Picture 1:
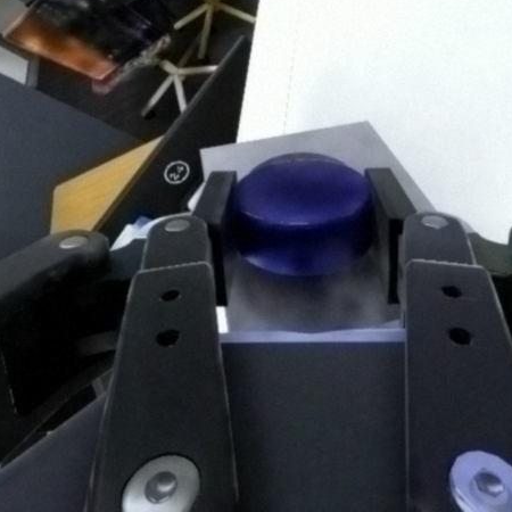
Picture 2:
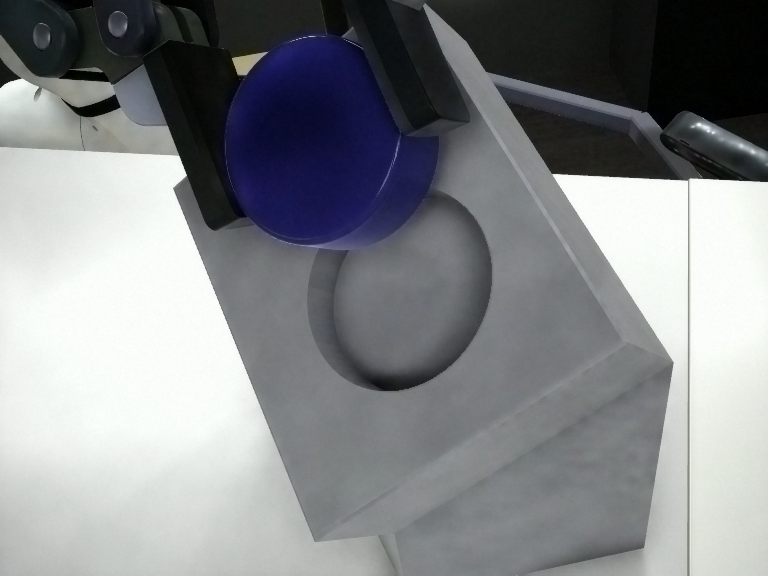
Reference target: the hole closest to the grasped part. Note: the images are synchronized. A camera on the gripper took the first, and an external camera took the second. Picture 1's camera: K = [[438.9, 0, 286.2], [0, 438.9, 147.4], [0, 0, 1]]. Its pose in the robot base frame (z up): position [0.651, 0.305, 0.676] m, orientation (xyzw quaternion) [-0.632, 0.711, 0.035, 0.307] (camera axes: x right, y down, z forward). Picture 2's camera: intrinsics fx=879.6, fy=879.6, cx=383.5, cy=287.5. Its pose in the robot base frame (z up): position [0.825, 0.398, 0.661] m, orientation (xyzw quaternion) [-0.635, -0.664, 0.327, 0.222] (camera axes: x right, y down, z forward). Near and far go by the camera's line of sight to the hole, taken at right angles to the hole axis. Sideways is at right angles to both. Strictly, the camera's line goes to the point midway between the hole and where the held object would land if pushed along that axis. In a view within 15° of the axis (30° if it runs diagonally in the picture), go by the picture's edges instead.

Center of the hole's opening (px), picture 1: (300,186)
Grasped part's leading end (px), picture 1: (302,233)
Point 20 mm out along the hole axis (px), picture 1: (299,141)
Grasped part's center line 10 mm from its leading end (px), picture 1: (302,204)
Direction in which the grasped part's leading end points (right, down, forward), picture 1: [0.04, 0.92, 0.40]
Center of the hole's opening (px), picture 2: (394,286)
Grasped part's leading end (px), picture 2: (348,151)
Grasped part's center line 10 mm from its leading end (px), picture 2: (323,145)
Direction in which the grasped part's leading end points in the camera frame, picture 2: [0.46, -0.02, 0.89]
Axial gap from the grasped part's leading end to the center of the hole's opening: 6.1 mm
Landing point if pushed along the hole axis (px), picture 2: (364,160)
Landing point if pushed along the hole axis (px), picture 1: (303,247)
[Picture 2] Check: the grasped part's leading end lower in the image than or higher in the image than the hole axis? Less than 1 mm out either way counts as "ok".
Higher
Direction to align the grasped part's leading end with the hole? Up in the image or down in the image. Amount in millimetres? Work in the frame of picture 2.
20.9 mm down
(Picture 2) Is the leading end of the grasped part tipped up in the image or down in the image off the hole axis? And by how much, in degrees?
9 degrees up
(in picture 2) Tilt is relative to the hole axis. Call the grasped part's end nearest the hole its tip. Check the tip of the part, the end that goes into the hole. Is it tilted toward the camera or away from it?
Away from it
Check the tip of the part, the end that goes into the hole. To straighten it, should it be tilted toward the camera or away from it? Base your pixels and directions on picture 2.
Toward the camera
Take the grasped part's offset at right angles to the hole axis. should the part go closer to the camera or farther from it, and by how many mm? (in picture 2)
closer to the camera, 19.8 mm
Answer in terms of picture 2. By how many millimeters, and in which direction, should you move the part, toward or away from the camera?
19.8 mm toward the camera
